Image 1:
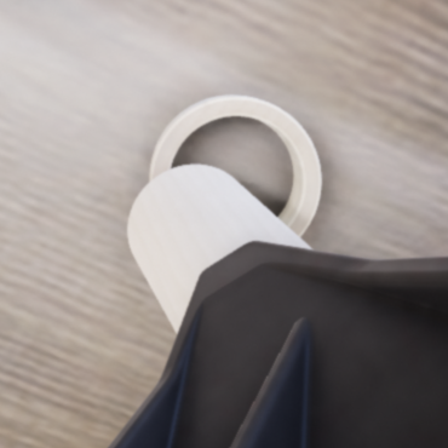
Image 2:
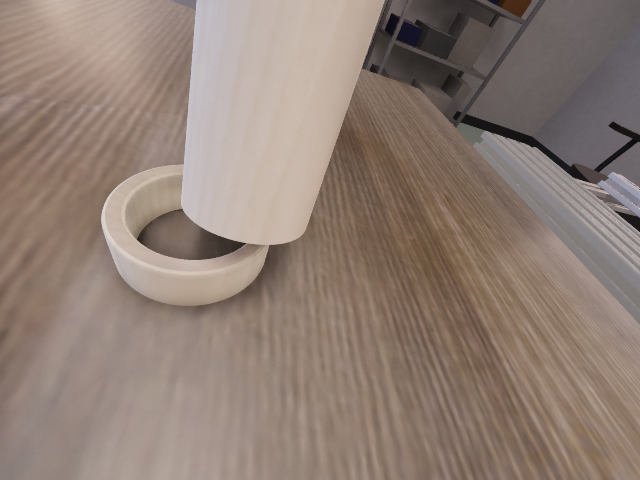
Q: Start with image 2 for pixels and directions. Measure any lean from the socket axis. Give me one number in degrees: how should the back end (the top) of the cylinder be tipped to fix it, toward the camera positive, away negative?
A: +15.2°

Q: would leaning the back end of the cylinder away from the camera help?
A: no

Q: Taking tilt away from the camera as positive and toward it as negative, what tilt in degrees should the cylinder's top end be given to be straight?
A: -15.2°

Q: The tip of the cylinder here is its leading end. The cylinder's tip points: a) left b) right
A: a

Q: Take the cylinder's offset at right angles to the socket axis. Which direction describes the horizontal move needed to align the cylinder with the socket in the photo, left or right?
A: Left

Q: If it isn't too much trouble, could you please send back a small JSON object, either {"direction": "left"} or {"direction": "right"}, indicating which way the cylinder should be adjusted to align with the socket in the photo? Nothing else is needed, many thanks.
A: {"direction": "left"}

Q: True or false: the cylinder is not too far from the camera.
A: True
